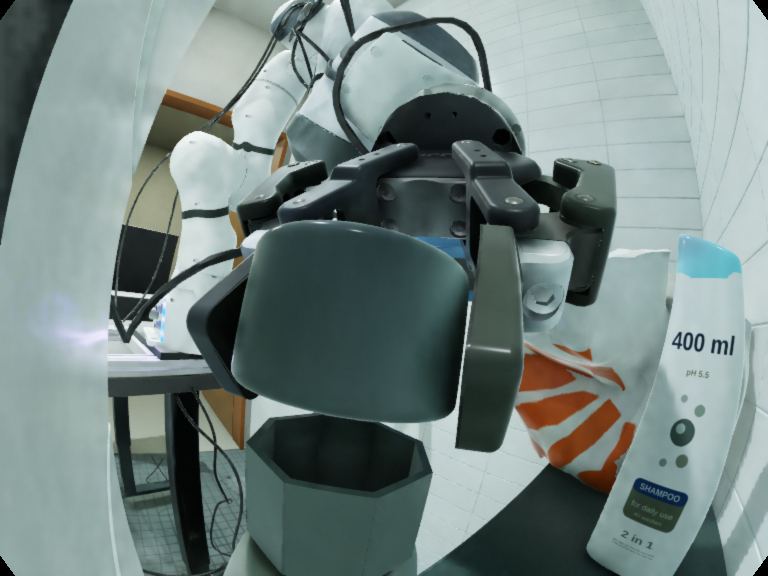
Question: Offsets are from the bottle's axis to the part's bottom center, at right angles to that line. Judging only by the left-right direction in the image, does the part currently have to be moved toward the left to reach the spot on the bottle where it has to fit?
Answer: No

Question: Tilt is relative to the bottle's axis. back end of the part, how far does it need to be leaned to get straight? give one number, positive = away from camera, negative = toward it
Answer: -9.7°

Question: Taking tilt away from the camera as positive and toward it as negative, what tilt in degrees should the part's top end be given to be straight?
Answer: -9.7°

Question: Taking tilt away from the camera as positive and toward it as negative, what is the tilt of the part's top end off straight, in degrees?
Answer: +9.7°
